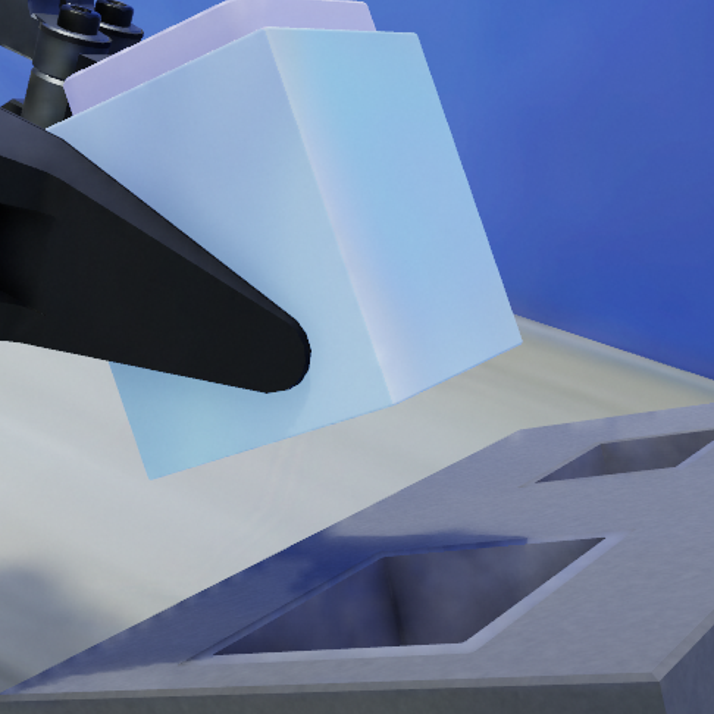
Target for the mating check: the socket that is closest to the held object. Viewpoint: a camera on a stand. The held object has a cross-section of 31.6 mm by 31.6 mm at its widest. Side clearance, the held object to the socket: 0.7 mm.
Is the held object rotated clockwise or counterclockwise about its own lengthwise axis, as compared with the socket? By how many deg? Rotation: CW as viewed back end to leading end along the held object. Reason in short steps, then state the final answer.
Across its leading end, its midline runs from [235, 443] to [466, 371]
Matched to the socket, that would run from [242, 439] to [459, 374]
So it's rolled about 5° counterclockwise
Answer: 5° counterclockwise
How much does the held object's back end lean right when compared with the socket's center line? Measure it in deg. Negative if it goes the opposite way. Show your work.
Leading end at [345, 408]
30 mm back along its center line: [257, 152]
If it were straight, that would be at [284, 143]
The difference has a component of 28.3 px left
At about 9.19 px/mm, that's 28.3 / 9.19 = 3.1 mm
Its back end leans asin(3.1 / 30) = 6° that way, so its leading end points right
Answer: -6
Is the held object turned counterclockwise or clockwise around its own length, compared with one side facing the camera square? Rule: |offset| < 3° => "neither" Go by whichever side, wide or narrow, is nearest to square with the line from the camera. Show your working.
Across its leading end, its midline runs from [235, 443] to [466, 371]
Square to the camera, that would run from [207, 457] to [480, 361]
So it's rolled about 33° clockwise
Answer: Clockwise
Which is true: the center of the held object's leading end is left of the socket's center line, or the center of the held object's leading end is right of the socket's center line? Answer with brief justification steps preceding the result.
Leading end at [345, 408], socket at [417, 593]
Gap along the axis ≈ 22.6 mm
Pushed straight in, it lands at [391, 606]
Its miss has a component of 28.0 px left
Scale that way ≈ 9.02 px/mm
Offset = 28.0 / 9.02 = 3.1 mm
Answer: Left
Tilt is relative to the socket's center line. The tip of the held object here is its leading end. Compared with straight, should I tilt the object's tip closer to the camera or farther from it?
Farther from the camera.
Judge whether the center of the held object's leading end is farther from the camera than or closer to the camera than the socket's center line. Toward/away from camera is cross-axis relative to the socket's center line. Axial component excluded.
Closer
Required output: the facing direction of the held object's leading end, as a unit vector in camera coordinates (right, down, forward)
[0.32, 0.95, 0.00]
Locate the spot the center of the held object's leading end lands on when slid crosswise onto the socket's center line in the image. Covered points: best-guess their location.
[372, 399]
